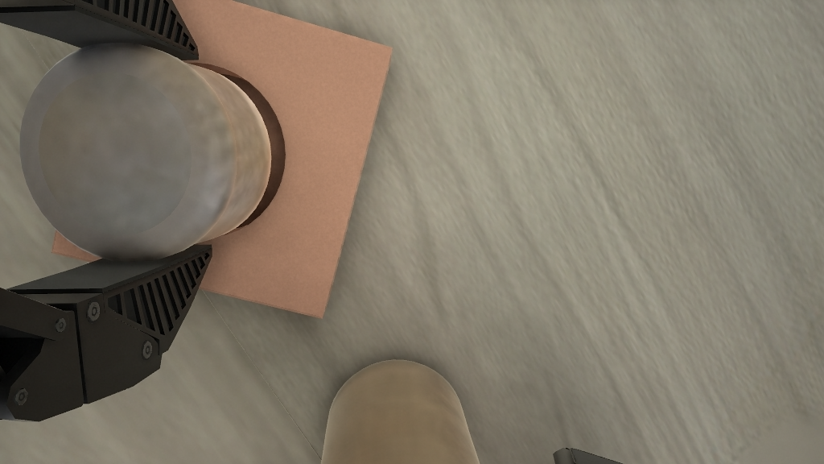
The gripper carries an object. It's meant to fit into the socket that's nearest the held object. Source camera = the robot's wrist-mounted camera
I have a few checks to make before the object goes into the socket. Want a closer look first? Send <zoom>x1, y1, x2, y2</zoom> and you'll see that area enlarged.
<zoom>40, 0, 400, 360</zoom>
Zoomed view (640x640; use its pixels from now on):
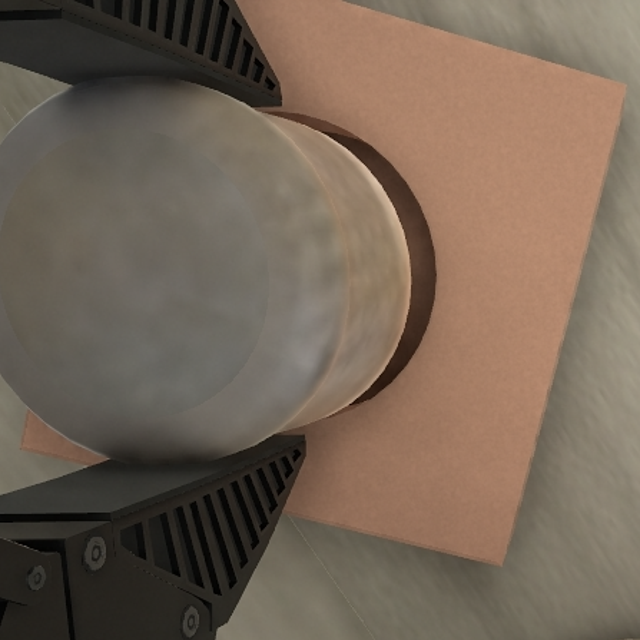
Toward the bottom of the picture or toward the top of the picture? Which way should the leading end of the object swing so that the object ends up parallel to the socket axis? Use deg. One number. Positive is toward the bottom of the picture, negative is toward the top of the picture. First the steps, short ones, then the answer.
Leading end at [263, 275]
30 mm back along its center line: [180, 275]
If it were straight, that would be at [206, 274]
The difference has a component of 2.5 px toward the bottom of the picture
At about 5.65 px/mm, that's 2.5 / 5.65 = 0.4 mm
Its back end leans asin(0.4 / 30) = 1° that way, so its leading end points toward the top of the picture
So: 1
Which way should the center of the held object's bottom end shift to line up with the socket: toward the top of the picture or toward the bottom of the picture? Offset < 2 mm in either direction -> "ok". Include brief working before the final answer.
Leading end at [263, 275], socket at [279, 270]
Gap along the axis ≈ 7.5 mm
Pushed straight in, it lands at [275, 275]
Its miss has a component of 5.3 px toward the bottom of the picture
Scale that way ≈ 4.66 px/mm
Offset = 5.3 / 4.66 = 1.1 mm
So: ok
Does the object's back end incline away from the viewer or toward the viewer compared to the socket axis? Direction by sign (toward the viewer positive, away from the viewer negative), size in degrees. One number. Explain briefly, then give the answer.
Leading end at [263, 275]
30 mm back along its center line: [180, 275]
If it were straight, that would be at [206, 274]
The difference has a component of 27.5 px away from the viewer
At about 5.76 px/mm, that's 27.5 / 5.76 = 4.8 mm
Its back end leans asin(4.8 / 30) = 9° that way, so its leading end points toward the viewer
So: -9
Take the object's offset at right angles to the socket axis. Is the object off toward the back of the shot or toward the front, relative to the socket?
Toward the back
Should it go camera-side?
Yes.
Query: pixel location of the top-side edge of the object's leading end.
[259, 116]
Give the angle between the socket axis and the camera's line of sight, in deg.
18°
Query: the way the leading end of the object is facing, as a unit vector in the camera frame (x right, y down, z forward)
[0.10, -0.14, 0.99]
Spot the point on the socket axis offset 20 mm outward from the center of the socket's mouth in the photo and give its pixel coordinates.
[246, 269]
